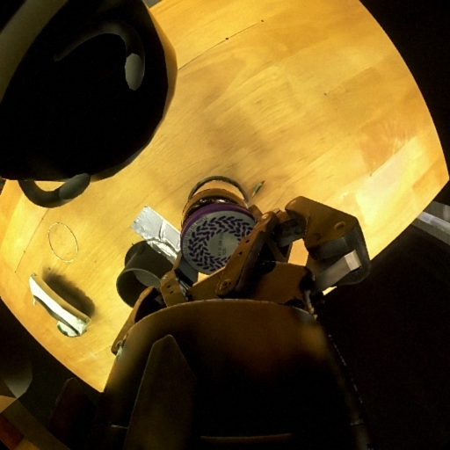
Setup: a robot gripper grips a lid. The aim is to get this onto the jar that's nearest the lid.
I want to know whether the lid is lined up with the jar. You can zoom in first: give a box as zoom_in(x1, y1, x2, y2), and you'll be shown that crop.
zoom_in(160, 180, 290, 310)
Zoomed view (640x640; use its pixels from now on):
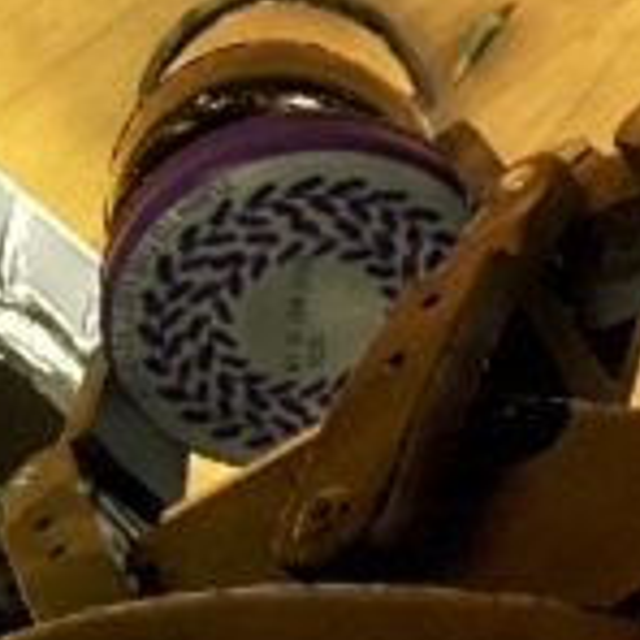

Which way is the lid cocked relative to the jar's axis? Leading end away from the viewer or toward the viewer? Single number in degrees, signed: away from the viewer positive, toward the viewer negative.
-13.4

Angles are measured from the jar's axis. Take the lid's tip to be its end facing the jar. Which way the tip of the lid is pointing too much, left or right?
It points too much to the left.

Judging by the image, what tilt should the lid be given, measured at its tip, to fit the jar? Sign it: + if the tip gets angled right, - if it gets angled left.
9.7°

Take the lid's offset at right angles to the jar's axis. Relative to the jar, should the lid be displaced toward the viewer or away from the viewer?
Away from the viewer

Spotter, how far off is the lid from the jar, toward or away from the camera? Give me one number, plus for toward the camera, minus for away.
+2.0 mm

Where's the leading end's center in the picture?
[302, 293]

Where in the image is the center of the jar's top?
[271, 271]

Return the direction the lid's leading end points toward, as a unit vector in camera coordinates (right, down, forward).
[-0.15, -0.52, 0.84]

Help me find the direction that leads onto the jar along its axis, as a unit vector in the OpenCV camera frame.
[0.00, -0.30, 0.95]

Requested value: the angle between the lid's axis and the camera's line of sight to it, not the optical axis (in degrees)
36.4°

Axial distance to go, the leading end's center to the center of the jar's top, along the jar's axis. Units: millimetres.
14.5 mm

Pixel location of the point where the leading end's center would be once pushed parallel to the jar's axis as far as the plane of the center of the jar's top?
[303, 263]
